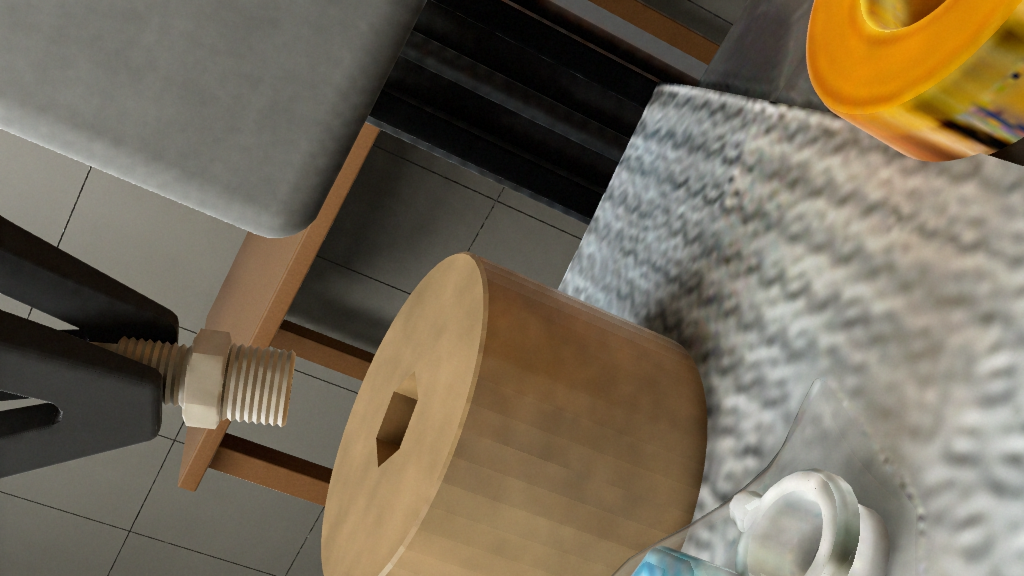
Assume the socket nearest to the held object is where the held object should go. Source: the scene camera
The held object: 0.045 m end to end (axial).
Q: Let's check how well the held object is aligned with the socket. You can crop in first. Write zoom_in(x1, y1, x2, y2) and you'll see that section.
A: zoom_in(80, 120, 470, 510)
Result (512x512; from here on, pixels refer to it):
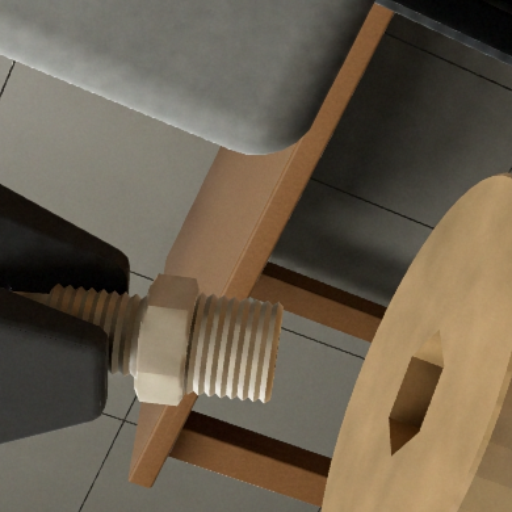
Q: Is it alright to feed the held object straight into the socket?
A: No. Tilt the held object's tail end 13° toward the top of the picture and 12° nearer to the camera, pivoting on its leading end. Move the held object 1.4 mm toward the top of the picture and 6.1 mm nearer to the camera. Then push it straight in.
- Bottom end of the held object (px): (276, 353)
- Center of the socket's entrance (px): (415, 392)
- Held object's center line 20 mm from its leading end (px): (120, 333)
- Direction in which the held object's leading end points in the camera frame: [0.98, 0.14, 0.16]
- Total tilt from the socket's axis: 18°
